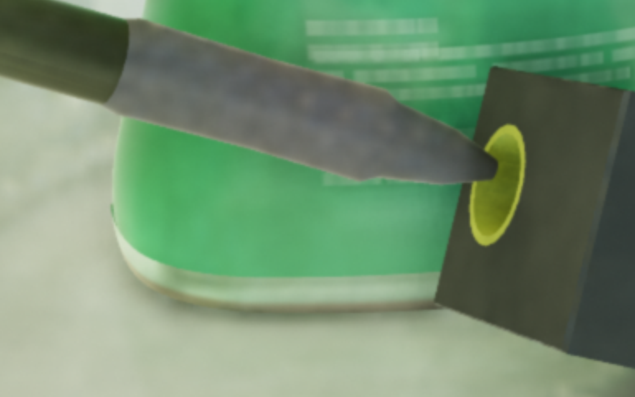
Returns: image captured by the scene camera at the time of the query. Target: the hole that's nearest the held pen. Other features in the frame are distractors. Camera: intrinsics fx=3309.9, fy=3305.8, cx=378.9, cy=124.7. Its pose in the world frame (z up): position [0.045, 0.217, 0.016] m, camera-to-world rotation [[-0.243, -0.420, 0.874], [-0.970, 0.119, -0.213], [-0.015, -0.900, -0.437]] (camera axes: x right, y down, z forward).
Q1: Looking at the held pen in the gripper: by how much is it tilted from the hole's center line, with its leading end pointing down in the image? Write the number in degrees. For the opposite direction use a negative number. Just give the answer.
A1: 2

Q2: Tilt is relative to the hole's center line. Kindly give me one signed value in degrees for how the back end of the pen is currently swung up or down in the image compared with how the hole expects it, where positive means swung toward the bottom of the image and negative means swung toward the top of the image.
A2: -2°

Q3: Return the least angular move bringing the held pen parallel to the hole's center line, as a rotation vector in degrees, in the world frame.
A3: [-2, 0, 0]

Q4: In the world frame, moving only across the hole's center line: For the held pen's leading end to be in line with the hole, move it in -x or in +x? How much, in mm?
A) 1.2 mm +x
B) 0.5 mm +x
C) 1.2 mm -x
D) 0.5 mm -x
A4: A

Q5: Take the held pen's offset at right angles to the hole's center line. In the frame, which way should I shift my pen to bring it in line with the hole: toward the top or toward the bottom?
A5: bottom

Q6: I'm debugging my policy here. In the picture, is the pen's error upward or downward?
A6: Upward

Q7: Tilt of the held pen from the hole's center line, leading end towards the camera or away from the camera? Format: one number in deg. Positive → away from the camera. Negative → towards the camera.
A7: 1

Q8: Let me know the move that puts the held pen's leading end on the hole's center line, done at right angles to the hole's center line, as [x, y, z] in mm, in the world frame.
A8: [1.2, 0.8, -2.1]

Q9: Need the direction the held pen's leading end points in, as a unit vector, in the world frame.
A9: [0.00, -0.92, -0.40]

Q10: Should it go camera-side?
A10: No.

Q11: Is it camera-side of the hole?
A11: Yes.
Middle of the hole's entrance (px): (496, 184)
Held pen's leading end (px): (492, 169)
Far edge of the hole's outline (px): (476, 180)
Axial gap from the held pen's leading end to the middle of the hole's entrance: 1.8 mm
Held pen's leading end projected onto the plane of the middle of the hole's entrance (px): (506, 172)
